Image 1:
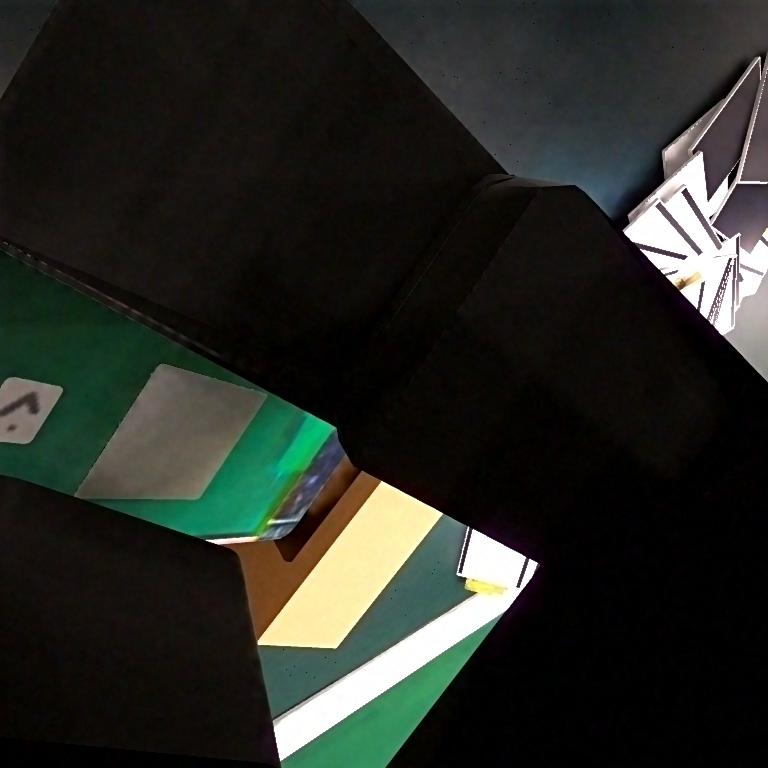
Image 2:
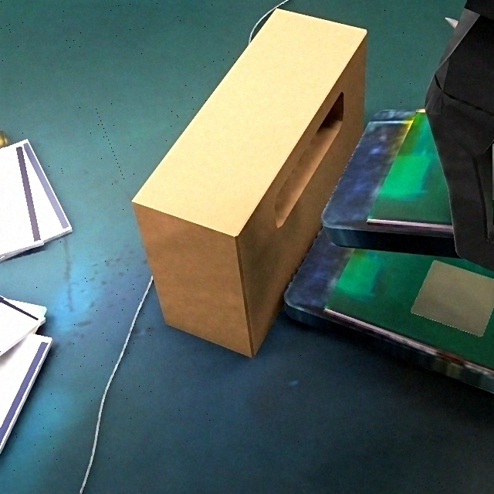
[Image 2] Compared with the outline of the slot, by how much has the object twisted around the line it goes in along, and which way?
Anticlockwise, 2°.
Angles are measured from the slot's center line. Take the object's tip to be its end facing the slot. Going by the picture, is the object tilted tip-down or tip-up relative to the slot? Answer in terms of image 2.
tip-down
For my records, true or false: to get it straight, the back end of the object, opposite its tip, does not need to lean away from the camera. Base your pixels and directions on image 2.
False
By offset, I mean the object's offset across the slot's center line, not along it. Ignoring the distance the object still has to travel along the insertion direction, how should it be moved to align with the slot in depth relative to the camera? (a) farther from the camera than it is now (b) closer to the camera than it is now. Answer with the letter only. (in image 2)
a
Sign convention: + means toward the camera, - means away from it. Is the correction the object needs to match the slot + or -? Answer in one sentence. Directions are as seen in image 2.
The correction is -.
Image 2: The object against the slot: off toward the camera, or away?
toward the camera
